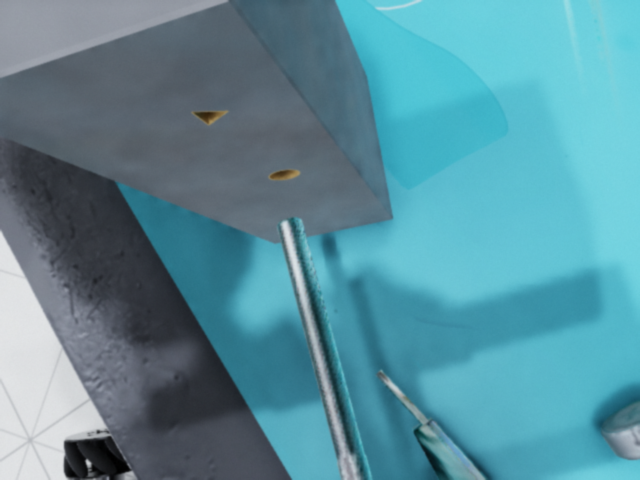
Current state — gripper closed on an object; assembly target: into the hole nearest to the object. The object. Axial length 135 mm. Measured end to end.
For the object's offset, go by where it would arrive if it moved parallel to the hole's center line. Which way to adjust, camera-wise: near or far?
Far.

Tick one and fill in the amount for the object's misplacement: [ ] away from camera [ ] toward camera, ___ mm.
Toward camera, 3 mm

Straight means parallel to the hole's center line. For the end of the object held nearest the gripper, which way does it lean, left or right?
right

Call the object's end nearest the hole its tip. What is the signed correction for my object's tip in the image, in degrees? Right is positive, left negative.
6.2°

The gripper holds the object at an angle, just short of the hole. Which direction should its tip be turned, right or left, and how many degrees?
Right, 6.2 degrees
